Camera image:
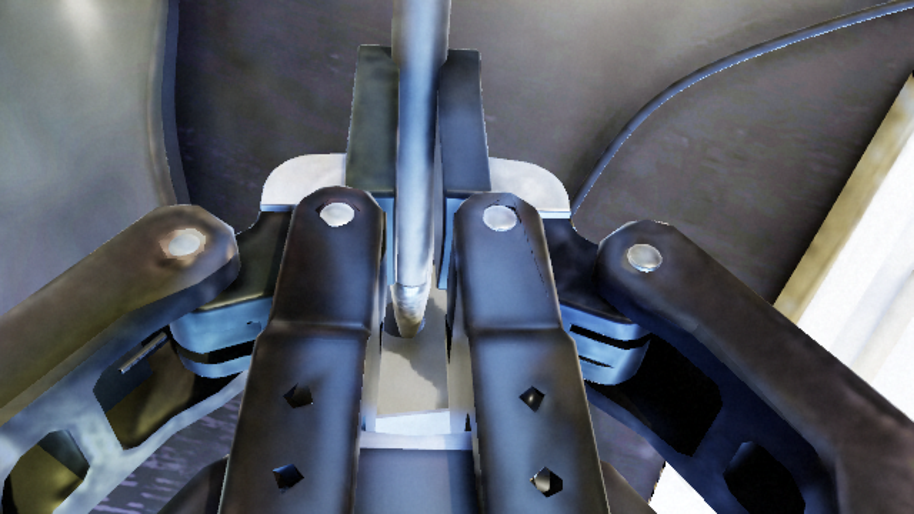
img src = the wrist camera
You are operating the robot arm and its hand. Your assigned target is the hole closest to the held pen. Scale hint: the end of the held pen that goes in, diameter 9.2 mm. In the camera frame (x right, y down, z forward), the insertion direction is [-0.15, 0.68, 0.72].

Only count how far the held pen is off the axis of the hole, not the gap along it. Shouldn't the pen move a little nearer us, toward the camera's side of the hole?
No
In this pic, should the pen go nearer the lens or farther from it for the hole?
Farther
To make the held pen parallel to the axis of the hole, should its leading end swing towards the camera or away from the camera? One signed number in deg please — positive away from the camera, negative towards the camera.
-1
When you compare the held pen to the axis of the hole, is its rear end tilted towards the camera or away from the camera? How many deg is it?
towards, 1 deg
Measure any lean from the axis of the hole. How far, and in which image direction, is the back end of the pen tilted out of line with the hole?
5° to the left
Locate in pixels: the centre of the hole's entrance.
(401, 319)
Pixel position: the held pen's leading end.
(408, 332)
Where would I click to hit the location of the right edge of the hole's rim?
(424, 322)
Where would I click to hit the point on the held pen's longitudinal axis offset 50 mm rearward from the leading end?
(414, 171)
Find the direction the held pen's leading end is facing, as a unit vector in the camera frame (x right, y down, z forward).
[-0.07, 0.68, 0.73]
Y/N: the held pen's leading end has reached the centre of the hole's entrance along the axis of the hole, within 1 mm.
yes
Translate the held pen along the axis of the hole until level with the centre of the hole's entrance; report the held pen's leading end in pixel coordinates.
(408, 333)
